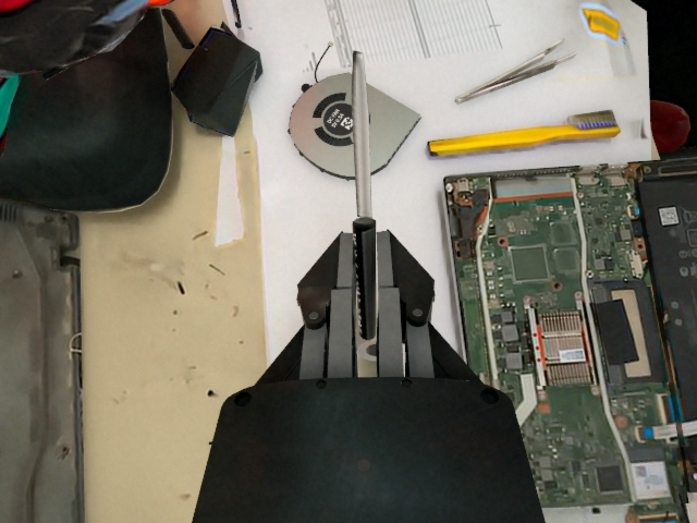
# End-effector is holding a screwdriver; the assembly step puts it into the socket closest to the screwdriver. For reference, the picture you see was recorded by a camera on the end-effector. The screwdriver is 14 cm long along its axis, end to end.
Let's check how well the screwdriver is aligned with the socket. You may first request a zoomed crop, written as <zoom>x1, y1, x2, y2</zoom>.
<zoom>300, 260, 420, 380</zoom>
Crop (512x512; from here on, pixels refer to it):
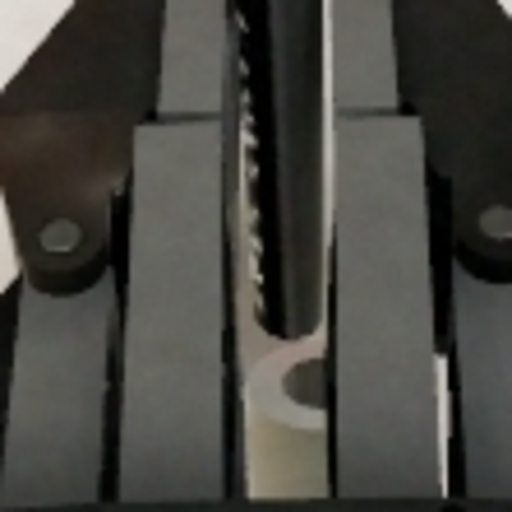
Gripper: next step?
Tilt the screwdriver's tail end 12 deg away from the camera, pivoting on its leading end. Move the screwdriver 4 mm right and 3 mm away from the camera. Then slide it straight in.
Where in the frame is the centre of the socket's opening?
[321, 383]
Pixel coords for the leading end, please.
[288, 310]
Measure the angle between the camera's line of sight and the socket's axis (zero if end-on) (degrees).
55 deg
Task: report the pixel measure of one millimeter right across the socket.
7.4
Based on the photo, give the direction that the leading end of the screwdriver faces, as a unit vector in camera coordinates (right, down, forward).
[0.05, 0.82, 0.58]
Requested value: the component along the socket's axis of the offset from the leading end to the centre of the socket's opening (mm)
13 mm
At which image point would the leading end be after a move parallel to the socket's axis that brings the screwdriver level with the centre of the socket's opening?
[291, 395]
